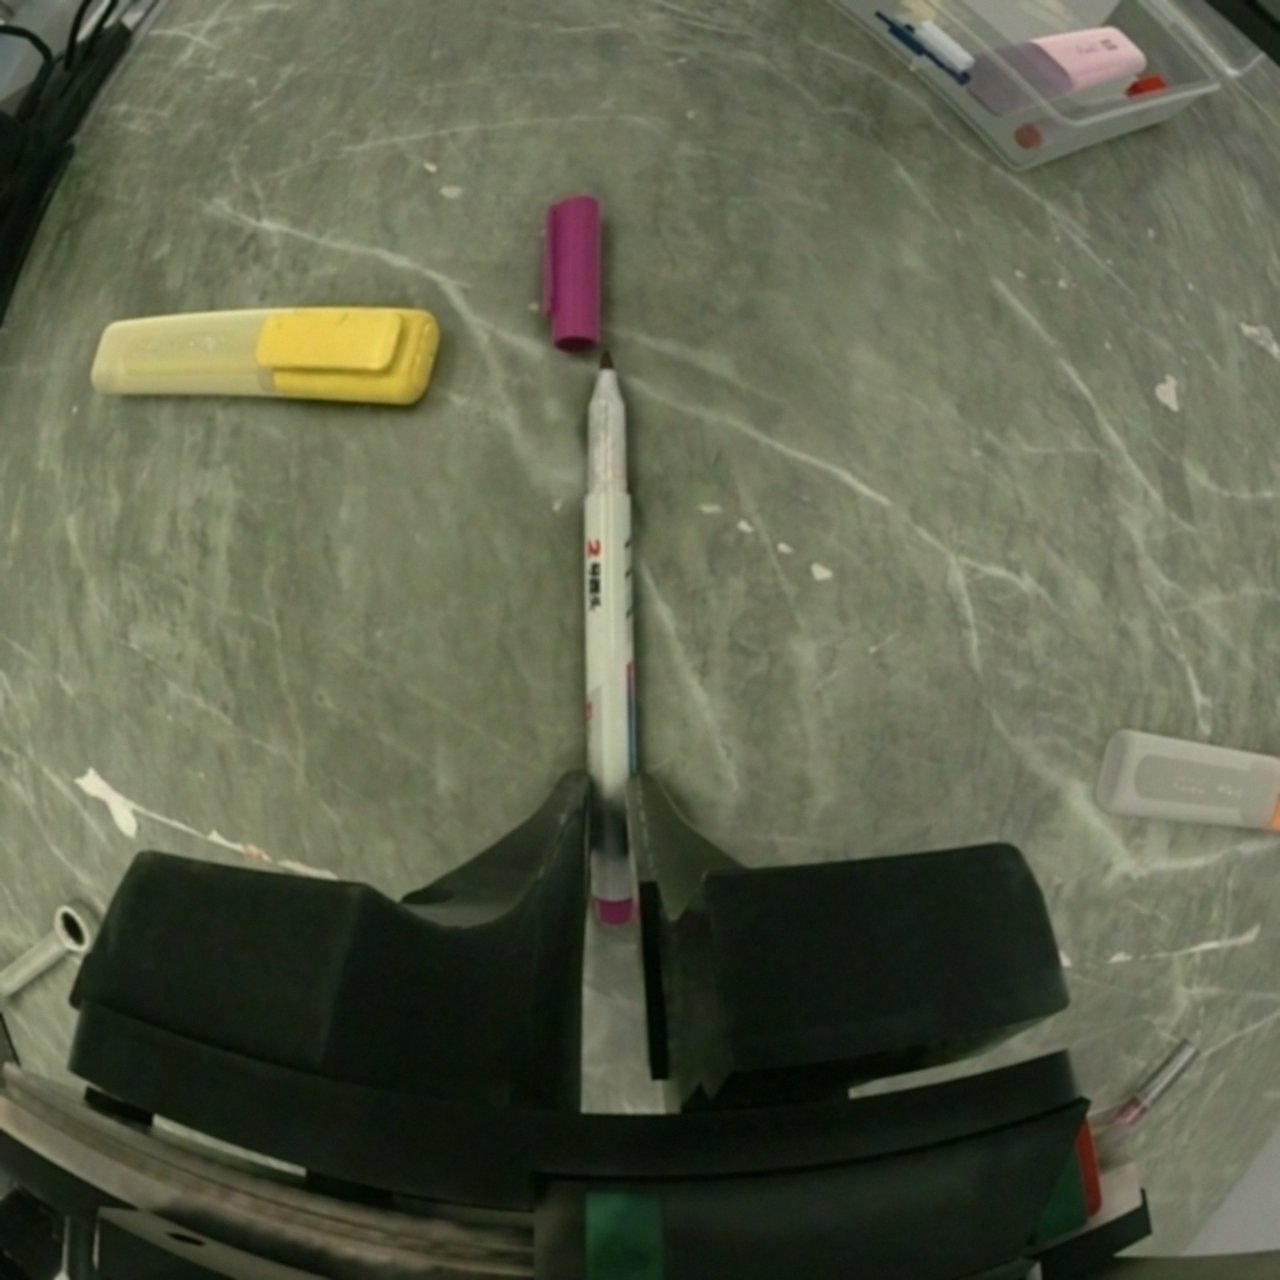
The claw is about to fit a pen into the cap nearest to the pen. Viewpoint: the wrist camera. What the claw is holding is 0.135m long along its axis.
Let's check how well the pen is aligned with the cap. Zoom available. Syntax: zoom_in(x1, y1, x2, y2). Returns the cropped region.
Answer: zoom_in(500, 280, 690, 470)
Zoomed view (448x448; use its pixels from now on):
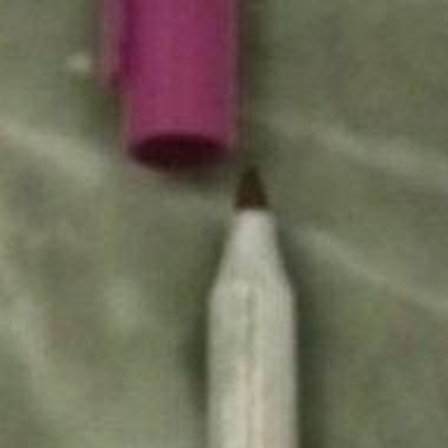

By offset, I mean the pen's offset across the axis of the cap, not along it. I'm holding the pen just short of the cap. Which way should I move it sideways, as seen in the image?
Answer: Left.

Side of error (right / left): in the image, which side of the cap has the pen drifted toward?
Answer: Right
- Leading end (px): (251, 167)
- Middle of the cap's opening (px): (178, 152)
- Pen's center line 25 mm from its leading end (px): (252, 406)
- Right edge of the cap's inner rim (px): (226, 151)
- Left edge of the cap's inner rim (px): (131, 154)
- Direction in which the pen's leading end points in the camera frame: [-0.01, -1.00, -0.06]
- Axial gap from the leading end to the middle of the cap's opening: 1.9 mm
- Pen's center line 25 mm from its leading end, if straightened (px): (255, 405)
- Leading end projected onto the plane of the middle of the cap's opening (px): (250, 150)
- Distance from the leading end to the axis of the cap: 7.2 mm
